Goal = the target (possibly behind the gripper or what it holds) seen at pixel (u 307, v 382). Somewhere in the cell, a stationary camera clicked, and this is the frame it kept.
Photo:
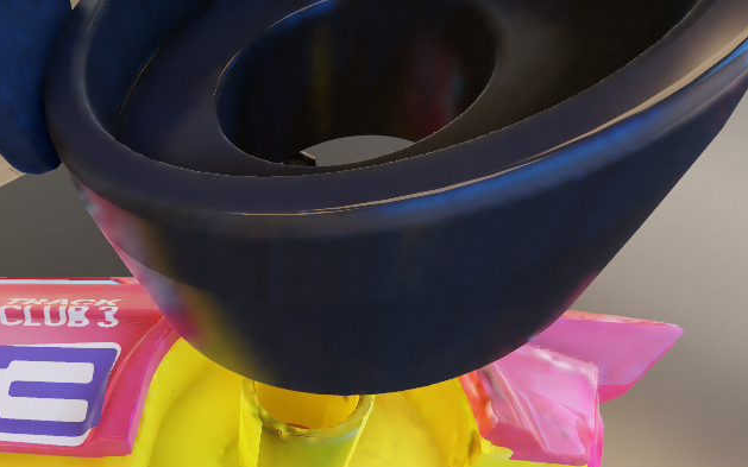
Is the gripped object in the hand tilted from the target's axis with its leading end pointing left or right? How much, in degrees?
9° right
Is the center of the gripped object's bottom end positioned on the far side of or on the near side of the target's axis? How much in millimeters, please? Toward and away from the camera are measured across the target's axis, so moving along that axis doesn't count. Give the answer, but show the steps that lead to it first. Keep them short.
Leading end at (345, 209), target at (307, 382)
Gap along the axis ≈ 31.9 mm
Pushed straight on, it lands at (307, 382)
Its miss has a component of 0.3 px to the far side
Scale that way ≈ 5.24 px/mm
Offset = 0.3 / 5.24 = 0.1 mm
Answer: 0.1 mm to the far side
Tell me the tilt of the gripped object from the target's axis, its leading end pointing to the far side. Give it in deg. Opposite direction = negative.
9
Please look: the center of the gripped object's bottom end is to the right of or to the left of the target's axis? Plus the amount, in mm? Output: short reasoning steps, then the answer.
Leading end at (345, 209), target at (307, 382)
Gap along the axis ≈ 31.9 mm
Pushed straight on, it lands at (307, 382)
Its miss has a component of 0.4 px right
Scale that way ≈ 6.72 px/mm
Offset = 0.4 / 6.72 = 0.1 mm
Answer: 0.1 mm right
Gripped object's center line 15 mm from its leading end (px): (343, 73)
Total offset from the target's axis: 0.1 mm
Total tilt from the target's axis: 13°
